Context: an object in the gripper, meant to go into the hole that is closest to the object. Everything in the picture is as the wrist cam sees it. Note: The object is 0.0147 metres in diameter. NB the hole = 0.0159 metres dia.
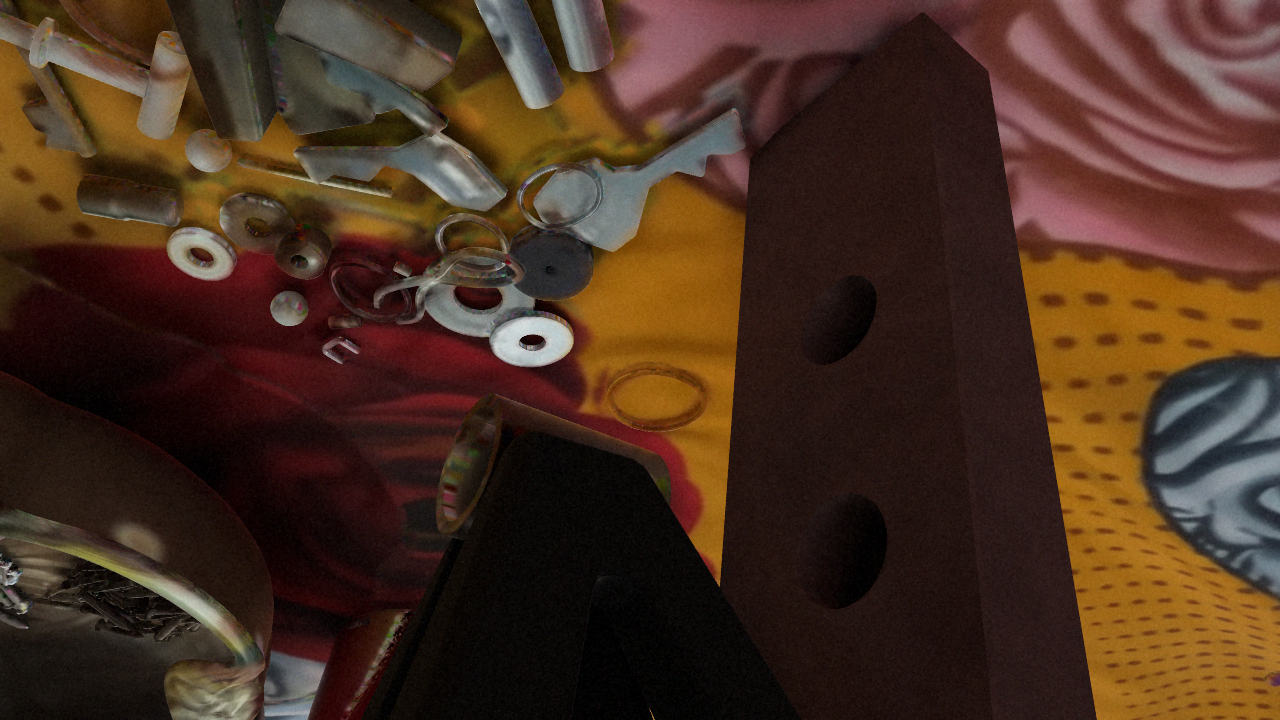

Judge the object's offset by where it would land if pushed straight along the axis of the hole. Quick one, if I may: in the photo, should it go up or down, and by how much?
Up, 6 mm
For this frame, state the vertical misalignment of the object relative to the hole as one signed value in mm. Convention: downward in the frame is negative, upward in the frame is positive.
-6 mm
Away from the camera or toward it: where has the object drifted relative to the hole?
Toward it
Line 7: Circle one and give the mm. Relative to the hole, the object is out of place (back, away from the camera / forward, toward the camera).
Forward, toward the camera, 4 mm
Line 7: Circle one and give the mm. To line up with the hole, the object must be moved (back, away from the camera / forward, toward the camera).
Back, away from the camera, 4 mm
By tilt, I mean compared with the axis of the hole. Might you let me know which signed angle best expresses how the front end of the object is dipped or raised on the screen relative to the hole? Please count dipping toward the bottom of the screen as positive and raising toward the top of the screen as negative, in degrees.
-3.3°
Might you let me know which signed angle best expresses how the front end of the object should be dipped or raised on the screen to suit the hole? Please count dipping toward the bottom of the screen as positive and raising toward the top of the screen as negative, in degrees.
+3.3°
